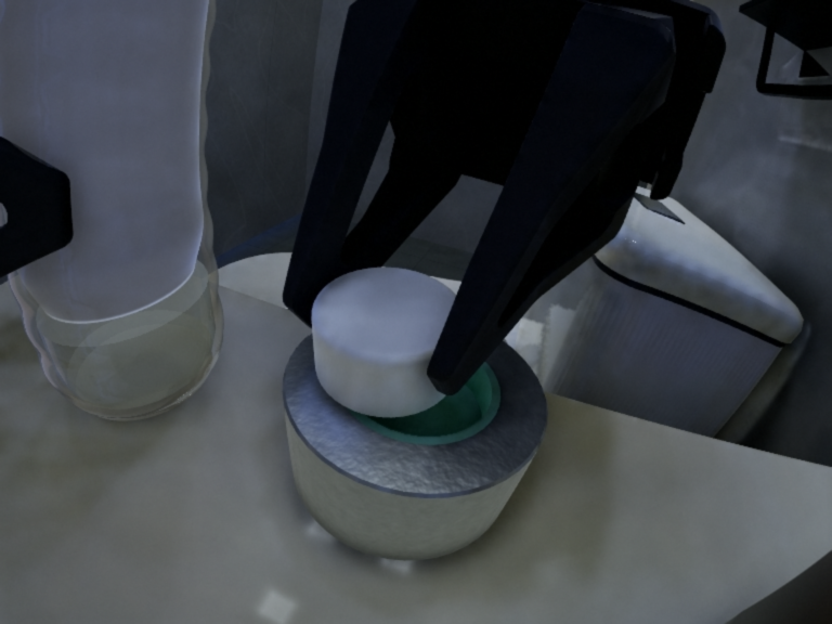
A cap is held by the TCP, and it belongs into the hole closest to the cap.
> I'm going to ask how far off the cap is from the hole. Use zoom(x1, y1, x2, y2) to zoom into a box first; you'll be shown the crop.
zoom(190, 190, 560, 560)
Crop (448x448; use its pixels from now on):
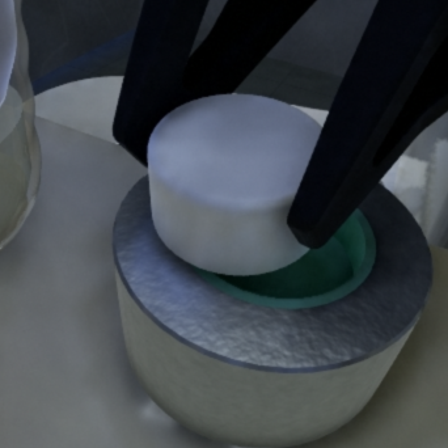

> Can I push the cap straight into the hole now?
Not yet. Tilt the cap's top 2° to the right and 6° away from the viewer, pivoting on its leading end. Move the cap 7.8 mm to the right. Then guide it straight in.
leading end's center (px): (238, 207)
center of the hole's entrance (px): (278, 228)
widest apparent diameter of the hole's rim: 180 px
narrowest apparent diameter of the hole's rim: 120 px
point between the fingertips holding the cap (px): (209, 194)
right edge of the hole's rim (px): (365, 241)
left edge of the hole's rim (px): (189, 213)
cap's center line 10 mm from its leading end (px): (240, 164)
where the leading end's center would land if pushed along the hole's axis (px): (236, 221)
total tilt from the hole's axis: 6°
